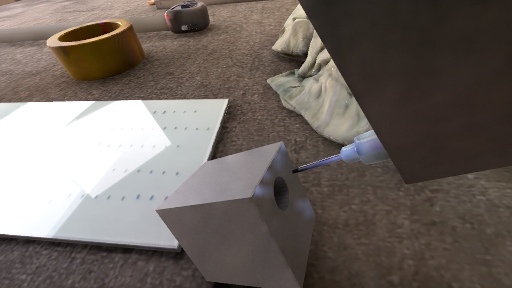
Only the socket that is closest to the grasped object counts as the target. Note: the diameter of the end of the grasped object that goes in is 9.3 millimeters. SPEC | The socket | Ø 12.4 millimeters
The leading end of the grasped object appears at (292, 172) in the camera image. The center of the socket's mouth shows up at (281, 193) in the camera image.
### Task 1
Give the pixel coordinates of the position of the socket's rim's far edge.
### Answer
(288, 191)
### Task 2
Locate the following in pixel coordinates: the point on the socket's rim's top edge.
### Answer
(278, 176)
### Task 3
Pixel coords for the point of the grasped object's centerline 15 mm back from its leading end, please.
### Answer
(331, 159)
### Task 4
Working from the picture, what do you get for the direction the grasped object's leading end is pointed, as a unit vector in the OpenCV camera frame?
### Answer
[-0.73, 0.34, 0.59]
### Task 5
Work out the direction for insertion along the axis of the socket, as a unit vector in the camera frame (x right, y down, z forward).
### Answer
[-0.83, 0.23, 0.50]
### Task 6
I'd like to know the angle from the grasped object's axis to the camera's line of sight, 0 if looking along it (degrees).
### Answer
60°
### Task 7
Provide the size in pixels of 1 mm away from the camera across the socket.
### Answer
1.2
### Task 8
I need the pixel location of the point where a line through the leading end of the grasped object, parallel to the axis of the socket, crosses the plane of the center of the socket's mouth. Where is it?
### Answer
(278, 174)
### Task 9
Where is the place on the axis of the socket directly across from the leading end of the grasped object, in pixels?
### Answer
(295, 191)
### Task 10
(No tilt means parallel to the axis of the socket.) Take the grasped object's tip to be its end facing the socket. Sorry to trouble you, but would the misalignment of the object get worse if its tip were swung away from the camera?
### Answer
Yes
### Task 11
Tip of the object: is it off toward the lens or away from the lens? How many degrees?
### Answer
Away from the lens, 8°
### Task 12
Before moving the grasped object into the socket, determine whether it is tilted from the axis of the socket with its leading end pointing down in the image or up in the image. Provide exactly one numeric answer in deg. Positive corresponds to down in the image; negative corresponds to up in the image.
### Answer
+6
